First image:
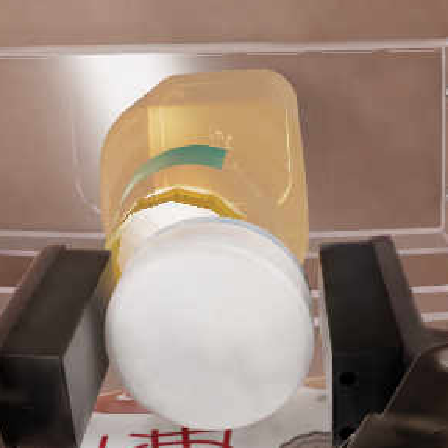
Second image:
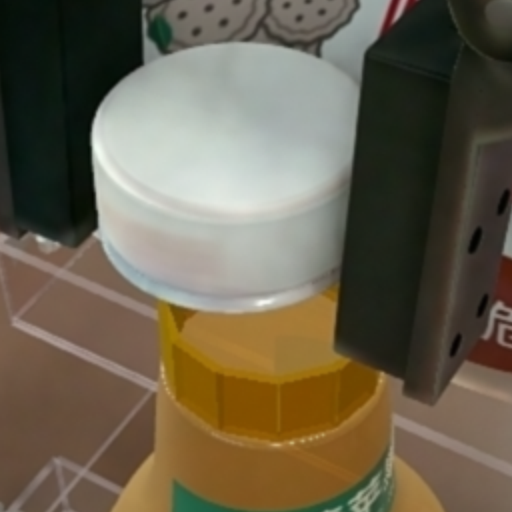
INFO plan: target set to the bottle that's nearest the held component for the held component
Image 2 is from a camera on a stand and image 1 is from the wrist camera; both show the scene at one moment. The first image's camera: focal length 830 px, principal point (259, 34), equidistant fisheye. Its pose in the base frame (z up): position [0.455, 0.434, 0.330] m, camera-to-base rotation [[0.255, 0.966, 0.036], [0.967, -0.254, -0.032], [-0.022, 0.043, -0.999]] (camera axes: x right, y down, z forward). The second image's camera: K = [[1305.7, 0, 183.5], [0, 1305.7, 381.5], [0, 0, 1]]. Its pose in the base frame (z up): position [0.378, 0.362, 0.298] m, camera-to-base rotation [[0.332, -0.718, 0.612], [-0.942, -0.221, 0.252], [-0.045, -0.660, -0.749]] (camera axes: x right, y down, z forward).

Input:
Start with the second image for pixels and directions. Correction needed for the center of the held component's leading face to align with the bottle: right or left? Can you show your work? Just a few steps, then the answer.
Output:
Leading end at (236, 218), bottle at (273, 296)
Gap along the axis ≈ 8.4 mm
Pushed straight on, it lands at (237, 261)
Its miss has a component of 35.8 px left
Scale that way ≈ 6.92 px/mm
Offset = 35.8 / 6.92 = 5.2 mm
Answer: Right

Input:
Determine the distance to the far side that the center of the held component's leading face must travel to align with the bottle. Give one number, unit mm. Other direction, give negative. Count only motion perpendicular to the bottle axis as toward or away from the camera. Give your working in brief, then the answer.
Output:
The second image: leading end at (236, 218), bottle at (273, 296)
The first image: leading end at (214, 308), bottle at (177, 278)
Let g be the gap along the axis, d the offset away from the second image's camera, and s the offset to the right in the second image
s ≈ -5.2 mm
In the second image it looks 11.0 mm out along the axis: 0.71 g + 0.71 d + 0.01 s = 11.0
In the first image it looks 8.9 mm across the axis (right is positive): 0.79 d - 0.62 s = 8.9
Solving: g = 8.4 mm, d = 7.2 mm
Answer: -7.2
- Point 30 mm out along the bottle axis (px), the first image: (157, 333)
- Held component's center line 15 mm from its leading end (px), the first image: (208, 339)
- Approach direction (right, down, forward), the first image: [0.02, -0.04, 1.00]
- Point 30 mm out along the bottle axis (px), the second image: (274, 126)
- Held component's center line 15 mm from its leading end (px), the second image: (234, 132)
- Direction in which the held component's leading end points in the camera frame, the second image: [0.04, 0.67, 0.74]
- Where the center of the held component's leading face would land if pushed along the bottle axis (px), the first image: (217, 294)
